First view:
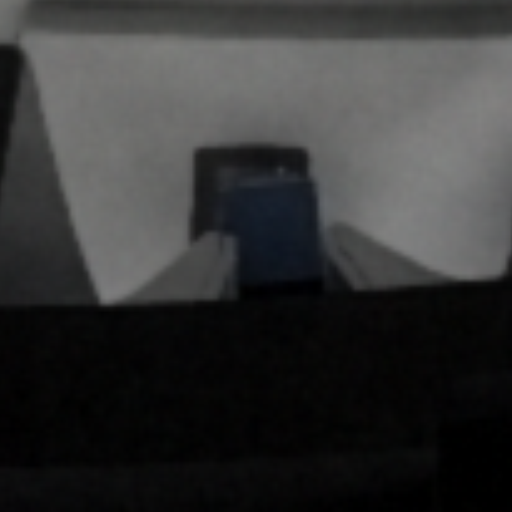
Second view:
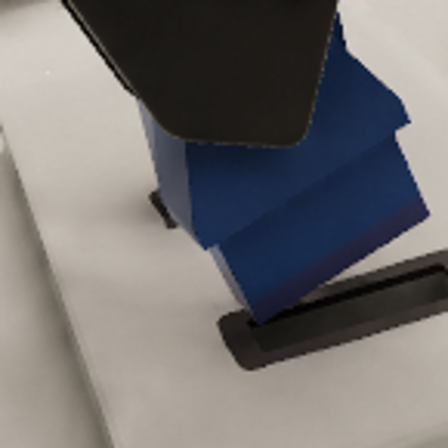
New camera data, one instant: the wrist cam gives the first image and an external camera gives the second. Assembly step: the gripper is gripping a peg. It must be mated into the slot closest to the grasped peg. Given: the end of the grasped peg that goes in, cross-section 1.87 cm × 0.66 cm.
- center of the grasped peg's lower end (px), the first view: (276, 256)
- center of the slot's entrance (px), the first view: (248, 243)
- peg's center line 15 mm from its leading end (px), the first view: (280, 294)
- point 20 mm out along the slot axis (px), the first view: (256, 334)
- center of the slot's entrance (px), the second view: (354, 307)
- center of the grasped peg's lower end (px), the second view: (332, 258)
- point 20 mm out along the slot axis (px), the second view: (310, 101)
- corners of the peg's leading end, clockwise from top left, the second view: (234, 299), (401, 193), (432, 215), (259, 325)
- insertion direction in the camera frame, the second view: [0.19, 0.82, 0.54]
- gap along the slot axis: 4.0 mm
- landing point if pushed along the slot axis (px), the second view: (340, 297)
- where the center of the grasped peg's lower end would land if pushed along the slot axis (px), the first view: (274, 239)
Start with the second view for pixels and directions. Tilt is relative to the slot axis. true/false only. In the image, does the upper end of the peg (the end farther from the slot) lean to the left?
true
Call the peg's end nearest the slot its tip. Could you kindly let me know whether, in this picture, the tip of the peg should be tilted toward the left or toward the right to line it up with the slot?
The tip should be tilted toward the left.
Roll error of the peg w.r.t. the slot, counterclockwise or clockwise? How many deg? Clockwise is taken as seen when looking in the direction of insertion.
counterclockwise, 8°
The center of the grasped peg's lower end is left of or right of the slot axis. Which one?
left
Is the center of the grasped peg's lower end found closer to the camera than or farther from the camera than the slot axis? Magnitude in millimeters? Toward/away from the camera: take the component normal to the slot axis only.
farther, 2.7 mm
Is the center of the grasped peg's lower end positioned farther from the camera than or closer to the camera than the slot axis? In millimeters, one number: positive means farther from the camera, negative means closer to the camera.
2.7
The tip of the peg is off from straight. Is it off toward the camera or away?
away
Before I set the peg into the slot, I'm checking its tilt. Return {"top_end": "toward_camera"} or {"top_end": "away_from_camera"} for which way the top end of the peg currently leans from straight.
{"top_end": "toward_camera"}
